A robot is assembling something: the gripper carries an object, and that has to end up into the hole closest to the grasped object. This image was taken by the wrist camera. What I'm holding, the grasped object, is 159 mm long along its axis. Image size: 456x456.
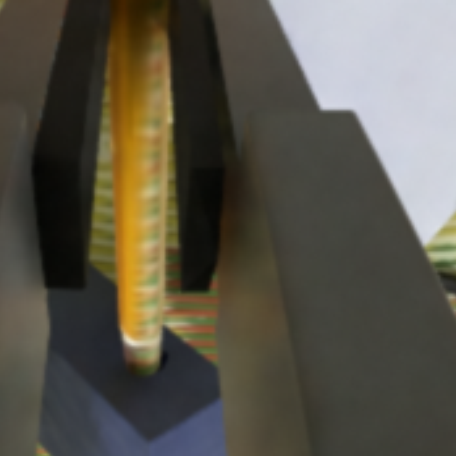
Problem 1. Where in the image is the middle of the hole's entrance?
[146, 358]

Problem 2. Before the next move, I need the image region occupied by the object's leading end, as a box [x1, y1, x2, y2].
[125, 350, 159, 378]

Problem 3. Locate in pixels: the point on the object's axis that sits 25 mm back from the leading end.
[141, 287]

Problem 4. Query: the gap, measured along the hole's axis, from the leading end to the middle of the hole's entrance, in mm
1

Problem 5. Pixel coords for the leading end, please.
[142, 364]

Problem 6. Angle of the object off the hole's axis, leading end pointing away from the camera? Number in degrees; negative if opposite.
12

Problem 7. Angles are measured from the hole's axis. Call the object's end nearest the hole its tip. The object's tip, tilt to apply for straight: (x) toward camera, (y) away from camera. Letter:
x

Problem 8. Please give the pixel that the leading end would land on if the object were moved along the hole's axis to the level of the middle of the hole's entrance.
[142, 366]

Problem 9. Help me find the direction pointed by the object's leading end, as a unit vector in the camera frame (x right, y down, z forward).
[-0.04, 0.83, 0.55]

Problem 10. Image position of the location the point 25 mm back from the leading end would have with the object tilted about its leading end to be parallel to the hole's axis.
[141, 265]

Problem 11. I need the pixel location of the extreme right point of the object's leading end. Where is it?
[159, 364]
